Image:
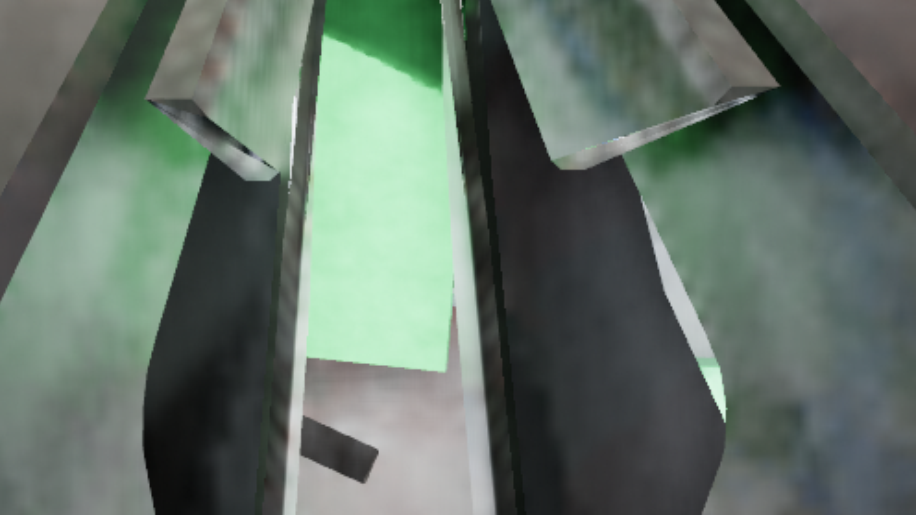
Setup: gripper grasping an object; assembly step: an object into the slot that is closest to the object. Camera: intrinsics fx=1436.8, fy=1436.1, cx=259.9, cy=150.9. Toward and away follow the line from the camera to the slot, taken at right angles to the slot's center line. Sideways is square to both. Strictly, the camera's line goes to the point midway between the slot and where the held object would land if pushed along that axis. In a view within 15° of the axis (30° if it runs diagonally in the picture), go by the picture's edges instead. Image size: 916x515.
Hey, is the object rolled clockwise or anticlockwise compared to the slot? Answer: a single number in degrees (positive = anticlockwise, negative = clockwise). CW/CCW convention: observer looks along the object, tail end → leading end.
13

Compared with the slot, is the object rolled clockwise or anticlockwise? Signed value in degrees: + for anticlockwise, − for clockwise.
13

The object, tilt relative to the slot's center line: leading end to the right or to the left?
Right

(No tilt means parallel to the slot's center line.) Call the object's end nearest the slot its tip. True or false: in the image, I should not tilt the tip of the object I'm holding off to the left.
False

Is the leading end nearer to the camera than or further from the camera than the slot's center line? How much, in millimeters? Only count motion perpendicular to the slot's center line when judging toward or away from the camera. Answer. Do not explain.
3.3 mm further

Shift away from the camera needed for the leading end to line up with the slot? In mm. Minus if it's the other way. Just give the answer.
-3.3

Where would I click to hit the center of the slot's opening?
(305, 436)

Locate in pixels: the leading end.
(376, 351)

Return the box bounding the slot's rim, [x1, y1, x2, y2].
[231, 390, 379, 485]

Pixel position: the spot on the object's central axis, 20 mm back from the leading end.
(381, 165)

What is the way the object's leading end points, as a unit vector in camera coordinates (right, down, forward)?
[0.04, 0.73, 0.69]

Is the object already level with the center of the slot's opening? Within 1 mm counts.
No

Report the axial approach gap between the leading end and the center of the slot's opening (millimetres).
9.6

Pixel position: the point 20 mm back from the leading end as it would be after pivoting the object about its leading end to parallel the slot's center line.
(447, 179)

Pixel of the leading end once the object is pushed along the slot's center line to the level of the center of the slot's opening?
(348, 418)

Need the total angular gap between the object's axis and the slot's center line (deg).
13
